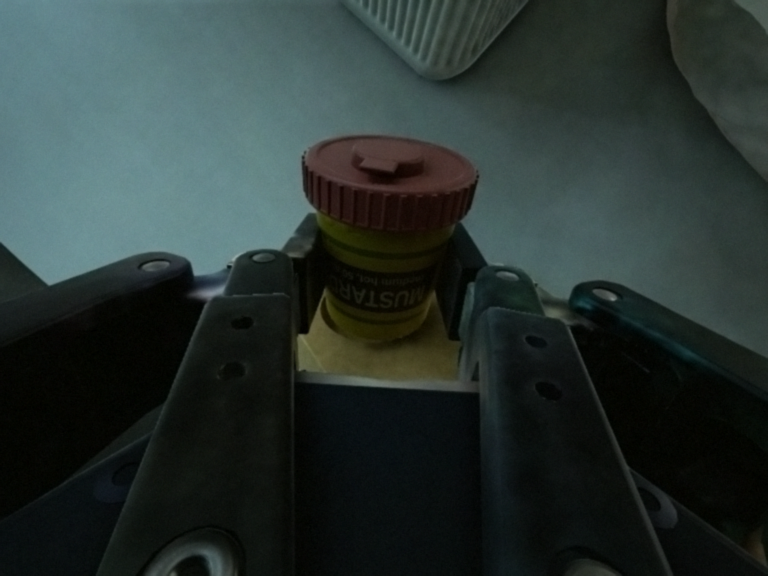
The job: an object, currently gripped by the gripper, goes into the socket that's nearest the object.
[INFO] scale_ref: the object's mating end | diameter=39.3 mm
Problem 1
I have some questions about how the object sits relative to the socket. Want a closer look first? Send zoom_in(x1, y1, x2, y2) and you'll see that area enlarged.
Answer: zoom_in(180, 130, 520, 470)
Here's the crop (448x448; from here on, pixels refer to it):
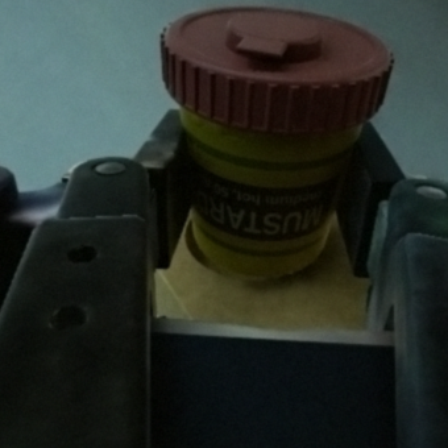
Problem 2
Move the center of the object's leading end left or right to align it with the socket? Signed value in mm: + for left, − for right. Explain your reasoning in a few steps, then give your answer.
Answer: Leading end at (259, 230), socket at (252, 233)
Gap along the axis ≈ 6.3 mm
Pushed straight in, it lands at (258, 247)
Its miss has a component of 6.9 px right
Scale that way ≈ 3.32 px/mm
Offset = 6.9 / 3.32 = 2.1 mm
Answer: 2.1
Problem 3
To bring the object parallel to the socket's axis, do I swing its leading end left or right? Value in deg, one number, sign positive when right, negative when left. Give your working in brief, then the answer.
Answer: Leading end at (259, 230)
50 mm back along its center line: (276, 57)
If it were straight, that would be at (272, 52)
The difference has a component of 4.8 px right
At about 4.56 px/mm, that's 4.8 / 4.56 = 1.1 mm
Its tail end leans asin(1.1 / 50) = 1° that way, so its leading end points left
Answer: 1
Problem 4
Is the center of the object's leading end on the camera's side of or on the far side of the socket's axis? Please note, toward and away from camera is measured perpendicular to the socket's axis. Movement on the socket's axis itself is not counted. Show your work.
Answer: Leading end at (259, 230), socket at (252, 233)
Gap along the axis ≈ 6.3 mm
Pushed straight in, it lands at (258, 247)
Its miss has a component of 13.6 px towards the camera
Scale that way ≈ 2.11 px/mm
Offset = 13.6 / 2.11 = 6.4 mm
Answer: camera's side
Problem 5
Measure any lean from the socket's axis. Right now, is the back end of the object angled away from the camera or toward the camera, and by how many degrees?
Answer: Toward the camera, 3 degrees
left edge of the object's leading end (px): (193, 224)
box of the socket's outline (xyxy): [185, 195, 318, 280]
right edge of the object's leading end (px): (325, 235)
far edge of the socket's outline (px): (255, 196)
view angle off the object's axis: 49°
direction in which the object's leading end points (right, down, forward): [-0.09, 0.78, 0.62]
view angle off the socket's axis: 51°
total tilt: 3°
